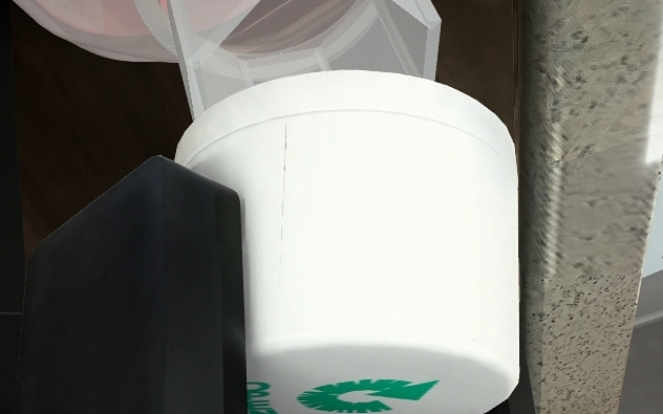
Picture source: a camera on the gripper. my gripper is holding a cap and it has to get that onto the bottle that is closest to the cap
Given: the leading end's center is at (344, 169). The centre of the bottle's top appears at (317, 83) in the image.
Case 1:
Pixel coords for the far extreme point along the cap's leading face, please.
(379, 239)
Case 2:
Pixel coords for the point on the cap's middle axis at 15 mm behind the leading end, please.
(347, 311)
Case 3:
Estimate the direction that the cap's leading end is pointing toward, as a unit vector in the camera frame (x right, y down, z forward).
[-0.02, -0.91, 0.42]
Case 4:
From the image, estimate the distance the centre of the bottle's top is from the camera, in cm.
9.5 cm
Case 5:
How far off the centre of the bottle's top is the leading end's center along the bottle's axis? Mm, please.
10.4 mm
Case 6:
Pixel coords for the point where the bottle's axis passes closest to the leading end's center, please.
(344, 152)
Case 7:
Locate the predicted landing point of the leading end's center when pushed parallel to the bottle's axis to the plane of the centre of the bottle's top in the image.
(318, 100)
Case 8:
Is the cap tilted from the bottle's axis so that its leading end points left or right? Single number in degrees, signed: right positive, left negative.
17
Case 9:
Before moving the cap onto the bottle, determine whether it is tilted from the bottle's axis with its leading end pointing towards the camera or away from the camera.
towards
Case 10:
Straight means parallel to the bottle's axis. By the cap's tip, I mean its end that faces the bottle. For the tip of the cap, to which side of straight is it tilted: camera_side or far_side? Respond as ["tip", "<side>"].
["tip", "camera_side"]
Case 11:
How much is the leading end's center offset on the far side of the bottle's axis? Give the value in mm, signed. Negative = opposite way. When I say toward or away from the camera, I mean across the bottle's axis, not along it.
2.2
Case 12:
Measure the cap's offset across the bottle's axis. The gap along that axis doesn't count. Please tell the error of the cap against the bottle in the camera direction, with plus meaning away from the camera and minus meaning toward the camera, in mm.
+2.2 mm
